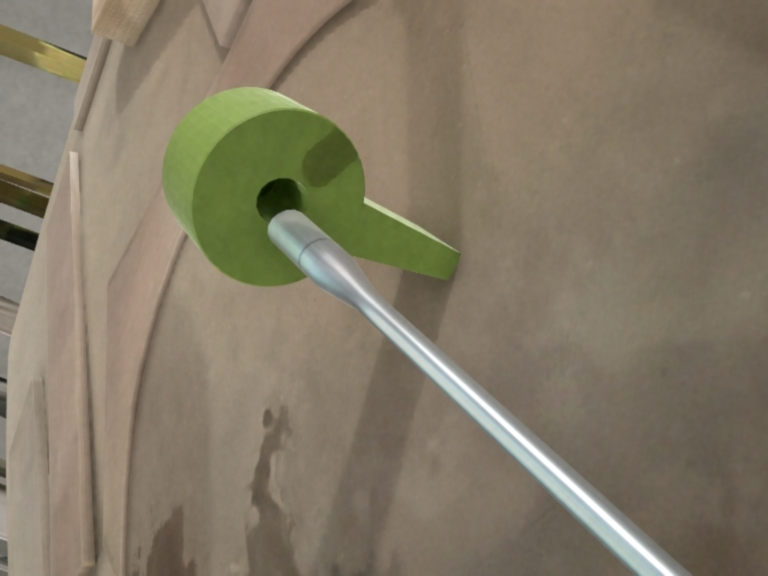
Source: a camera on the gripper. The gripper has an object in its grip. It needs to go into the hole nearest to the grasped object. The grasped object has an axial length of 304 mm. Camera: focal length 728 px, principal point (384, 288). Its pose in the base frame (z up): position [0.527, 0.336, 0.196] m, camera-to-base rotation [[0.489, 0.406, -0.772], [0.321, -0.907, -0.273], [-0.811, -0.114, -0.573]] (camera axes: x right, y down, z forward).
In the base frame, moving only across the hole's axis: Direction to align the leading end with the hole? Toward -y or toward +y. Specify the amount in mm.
+y, 5 mm
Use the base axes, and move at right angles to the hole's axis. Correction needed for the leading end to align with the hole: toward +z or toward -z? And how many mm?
-z, 3 mm
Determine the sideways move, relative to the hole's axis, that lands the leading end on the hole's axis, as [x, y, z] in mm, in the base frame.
[0.0, 4.9, -2.6]
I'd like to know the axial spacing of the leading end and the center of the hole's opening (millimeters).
14 mm
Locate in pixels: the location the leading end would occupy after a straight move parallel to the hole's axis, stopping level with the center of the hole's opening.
(272, 214)
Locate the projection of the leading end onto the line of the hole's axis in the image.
(299, 215)
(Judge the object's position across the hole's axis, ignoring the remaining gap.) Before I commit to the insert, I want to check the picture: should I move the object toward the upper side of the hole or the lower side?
Move it toward the upper side in the picture.
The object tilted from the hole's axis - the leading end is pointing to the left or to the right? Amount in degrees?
left, 6.5°
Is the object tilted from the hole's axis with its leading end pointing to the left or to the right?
left
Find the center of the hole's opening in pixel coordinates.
(283, 202)
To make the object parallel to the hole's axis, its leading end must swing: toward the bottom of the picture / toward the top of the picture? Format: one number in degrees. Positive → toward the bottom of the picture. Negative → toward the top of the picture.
8.0
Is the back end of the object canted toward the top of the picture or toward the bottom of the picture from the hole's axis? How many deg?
down, 8.0°
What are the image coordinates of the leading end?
(287, 227)
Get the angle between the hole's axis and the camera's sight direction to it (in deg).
29.1°
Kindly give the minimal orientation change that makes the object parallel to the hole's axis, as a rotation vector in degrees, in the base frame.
[0, -9, 5]
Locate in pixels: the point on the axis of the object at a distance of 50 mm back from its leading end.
(375, 306)
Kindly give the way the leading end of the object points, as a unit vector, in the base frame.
[-0.98, 0.09, 0.16]
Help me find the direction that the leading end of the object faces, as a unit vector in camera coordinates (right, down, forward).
[-0.58, -0.50, 0.65]
